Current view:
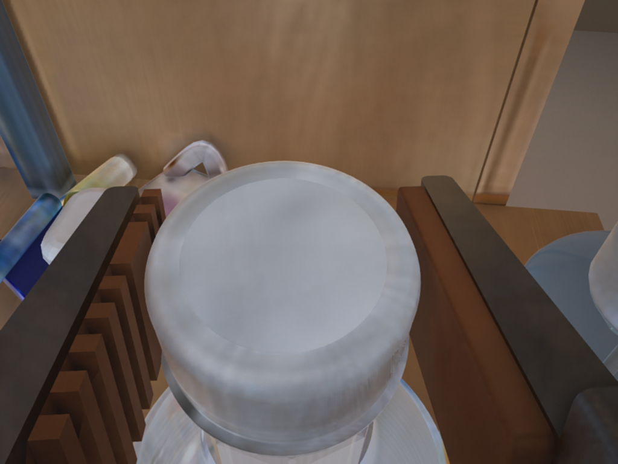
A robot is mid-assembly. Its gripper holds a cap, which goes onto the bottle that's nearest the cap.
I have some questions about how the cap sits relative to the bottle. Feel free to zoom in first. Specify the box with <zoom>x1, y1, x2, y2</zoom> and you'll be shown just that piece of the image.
<zoom>160, 100, 500, 440</zoom>
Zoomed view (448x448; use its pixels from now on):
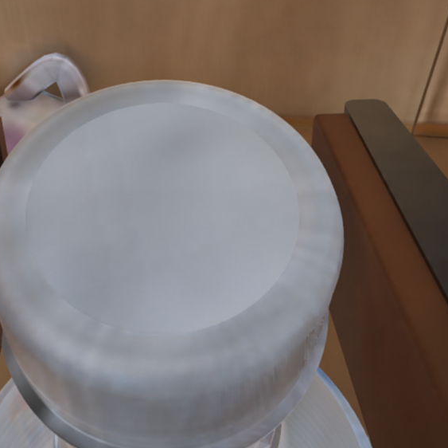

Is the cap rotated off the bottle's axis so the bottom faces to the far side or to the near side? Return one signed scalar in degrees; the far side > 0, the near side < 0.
7

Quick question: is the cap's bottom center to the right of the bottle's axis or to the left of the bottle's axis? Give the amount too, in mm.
0 mm

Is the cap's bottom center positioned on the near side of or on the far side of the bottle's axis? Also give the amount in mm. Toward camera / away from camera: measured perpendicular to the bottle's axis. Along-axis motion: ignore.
Far side, 3 mm

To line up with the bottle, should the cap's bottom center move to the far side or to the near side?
Near side
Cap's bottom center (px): [165, 303]
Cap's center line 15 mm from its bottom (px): [163, 219]
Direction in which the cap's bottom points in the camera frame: [-0.03, 0.58, 0.81]
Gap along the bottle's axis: 6 mm
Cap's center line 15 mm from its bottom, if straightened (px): [163, 200]
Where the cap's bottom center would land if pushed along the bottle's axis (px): [165, 335]
